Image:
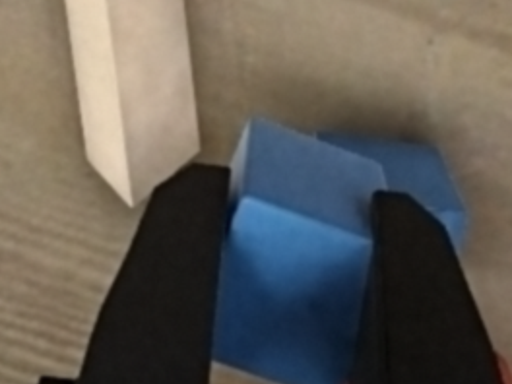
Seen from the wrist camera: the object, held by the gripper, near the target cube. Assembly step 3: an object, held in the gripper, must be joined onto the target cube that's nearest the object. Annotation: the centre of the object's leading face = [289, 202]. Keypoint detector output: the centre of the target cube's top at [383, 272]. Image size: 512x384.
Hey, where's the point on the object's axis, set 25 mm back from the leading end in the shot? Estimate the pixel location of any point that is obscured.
[290, 283]
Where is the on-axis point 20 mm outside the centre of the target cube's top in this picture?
[398, 344]
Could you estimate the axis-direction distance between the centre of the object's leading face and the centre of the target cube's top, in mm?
1 mm
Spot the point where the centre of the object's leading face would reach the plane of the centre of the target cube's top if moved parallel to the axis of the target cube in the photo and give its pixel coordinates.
[289, 200]
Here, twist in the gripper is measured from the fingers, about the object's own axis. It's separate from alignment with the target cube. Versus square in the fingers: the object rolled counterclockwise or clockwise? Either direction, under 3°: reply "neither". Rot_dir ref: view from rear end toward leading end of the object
Clockwise
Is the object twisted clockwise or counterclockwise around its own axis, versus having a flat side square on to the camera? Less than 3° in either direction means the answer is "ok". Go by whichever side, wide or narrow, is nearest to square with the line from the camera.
Clockwise
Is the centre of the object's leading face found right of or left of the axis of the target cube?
Left
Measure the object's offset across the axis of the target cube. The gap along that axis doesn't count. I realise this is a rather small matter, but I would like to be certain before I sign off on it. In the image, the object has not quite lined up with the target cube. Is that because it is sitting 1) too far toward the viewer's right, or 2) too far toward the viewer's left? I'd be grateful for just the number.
2
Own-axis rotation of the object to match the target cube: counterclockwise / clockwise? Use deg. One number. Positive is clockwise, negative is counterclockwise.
-13.1
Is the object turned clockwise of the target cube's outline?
Yes.
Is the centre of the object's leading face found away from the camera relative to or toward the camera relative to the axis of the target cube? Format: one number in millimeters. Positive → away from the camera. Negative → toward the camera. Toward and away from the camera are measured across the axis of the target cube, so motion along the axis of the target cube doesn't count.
-18
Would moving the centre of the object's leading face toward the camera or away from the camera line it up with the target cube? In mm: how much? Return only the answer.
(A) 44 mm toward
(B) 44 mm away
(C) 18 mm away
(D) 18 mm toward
C
